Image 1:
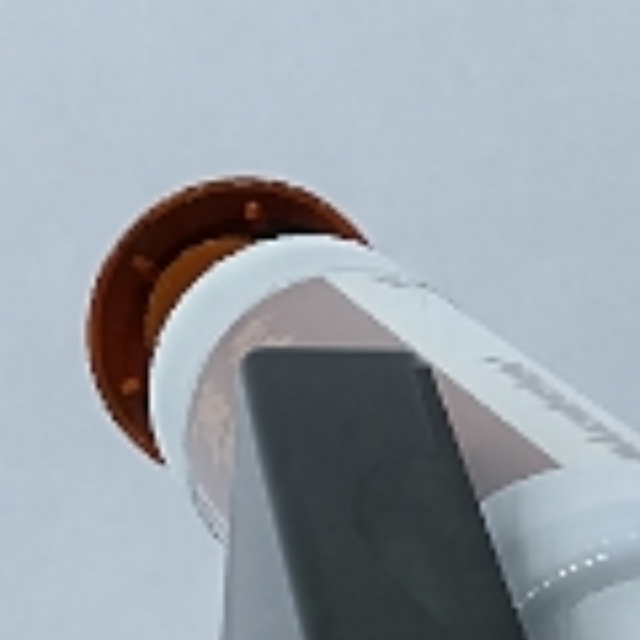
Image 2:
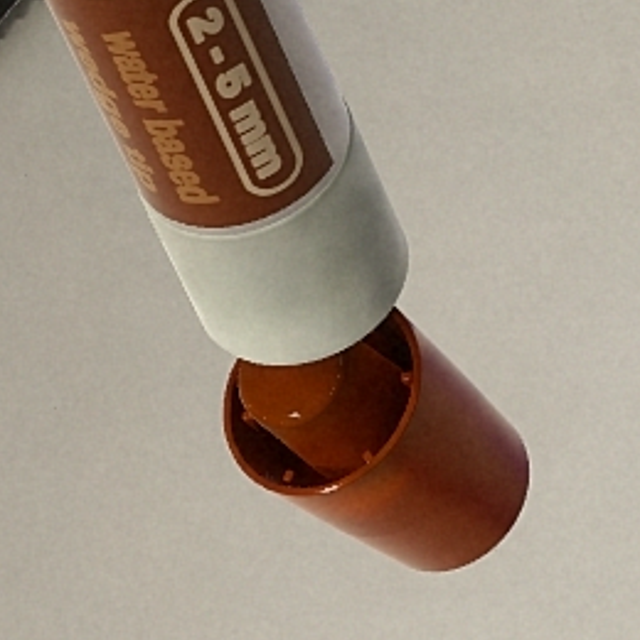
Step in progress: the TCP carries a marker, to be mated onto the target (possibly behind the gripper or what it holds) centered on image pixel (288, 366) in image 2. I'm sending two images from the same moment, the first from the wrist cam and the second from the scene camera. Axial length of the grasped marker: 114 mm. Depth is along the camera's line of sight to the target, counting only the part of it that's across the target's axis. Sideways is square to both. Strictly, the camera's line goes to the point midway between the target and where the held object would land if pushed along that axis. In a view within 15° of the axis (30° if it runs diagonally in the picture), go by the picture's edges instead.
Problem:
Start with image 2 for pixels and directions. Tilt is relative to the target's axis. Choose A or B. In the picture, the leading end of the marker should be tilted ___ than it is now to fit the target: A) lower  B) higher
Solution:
B
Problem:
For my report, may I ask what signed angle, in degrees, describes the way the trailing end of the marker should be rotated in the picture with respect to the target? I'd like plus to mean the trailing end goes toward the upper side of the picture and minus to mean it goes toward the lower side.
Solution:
-18.2°
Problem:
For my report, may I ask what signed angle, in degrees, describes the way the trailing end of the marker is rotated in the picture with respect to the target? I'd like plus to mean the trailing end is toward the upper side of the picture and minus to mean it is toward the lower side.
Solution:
+18.2°
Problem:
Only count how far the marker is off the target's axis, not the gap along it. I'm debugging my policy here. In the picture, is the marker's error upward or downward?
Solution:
Upward
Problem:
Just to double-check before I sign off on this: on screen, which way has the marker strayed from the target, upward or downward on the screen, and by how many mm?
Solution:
Upward, 6.2 mm
